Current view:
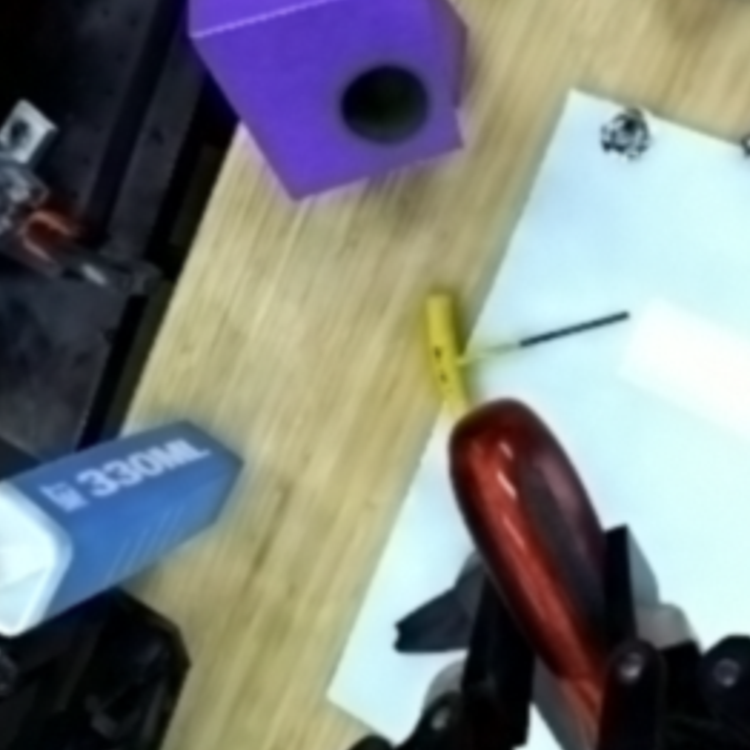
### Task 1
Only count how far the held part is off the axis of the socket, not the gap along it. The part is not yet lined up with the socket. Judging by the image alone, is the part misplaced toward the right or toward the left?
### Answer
Toward the left

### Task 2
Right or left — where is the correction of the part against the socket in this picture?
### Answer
Right

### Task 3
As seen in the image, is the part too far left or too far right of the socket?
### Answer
Too far left

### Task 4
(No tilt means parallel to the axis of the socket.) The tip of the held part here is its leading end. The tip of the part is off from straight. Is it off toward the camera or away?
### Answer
toward

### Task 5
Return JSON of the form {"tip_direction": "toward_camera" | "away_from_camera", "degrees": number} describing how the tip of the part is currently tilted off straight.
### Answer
{"tip_direction": "toward_camera", "degrees": 39}

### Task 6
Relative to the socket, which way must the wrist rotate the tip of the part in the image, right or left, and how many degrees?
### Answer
Right, 6 degrees

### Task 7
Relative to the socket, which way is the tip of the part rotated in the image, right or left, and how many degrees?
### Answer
Left, 6 degrees

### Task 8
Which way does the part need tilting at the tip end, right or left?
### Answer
Right
